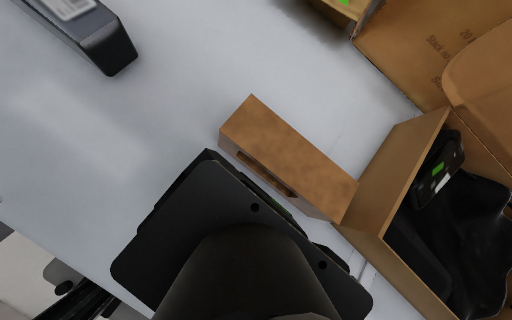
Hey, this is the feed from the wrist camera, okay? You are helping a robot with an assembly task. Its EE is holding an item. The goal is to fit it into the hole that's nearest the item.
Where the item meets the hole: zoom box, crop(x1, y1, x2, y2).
crop(200, 100, 350, 250)
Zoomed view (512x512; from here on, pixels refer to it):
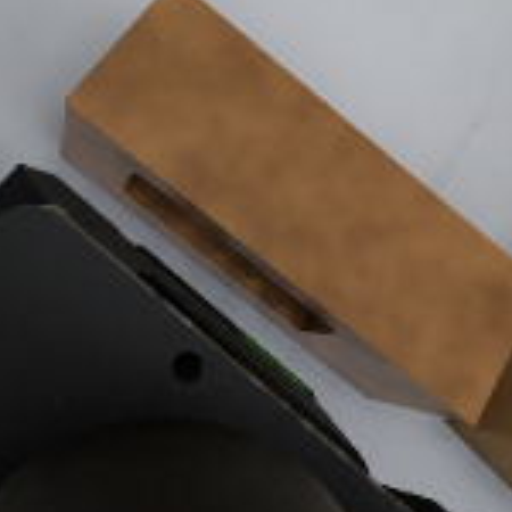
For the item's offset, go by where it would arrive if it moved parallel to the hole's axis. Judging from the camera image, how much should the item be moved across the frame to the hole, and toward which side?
9.5 mm toward the left
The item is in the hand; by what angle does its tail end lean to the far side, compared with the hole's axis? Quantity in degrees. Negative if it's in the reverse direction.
0
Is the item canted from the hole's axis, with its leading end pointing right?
Yes
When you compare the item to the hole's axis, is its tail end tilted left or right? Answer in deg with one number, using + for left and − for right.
3
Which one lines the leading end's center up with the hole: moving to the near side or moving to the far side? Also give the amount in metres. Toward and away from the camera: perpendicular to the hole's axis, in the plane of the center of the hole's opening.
Can't tell exactly from this view: somewhere between 0.0060 m to the near side and 0.0120 m to the far side. A closer look or another angle would help.
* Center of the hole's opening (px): [225, 258]
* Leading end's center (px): [221, 318]
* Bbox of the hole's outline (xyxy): [120, 169, 342, 334]
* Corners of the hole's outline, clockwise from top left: [134, 169], [342, 334], [300, 332], [120, 190]
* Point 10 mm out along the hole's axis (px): [206, 284]
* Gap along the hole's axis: 0.0154 m
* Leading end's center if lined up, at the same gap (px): [196, 298]
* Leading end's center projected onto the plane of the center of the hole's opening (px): [249, 278]
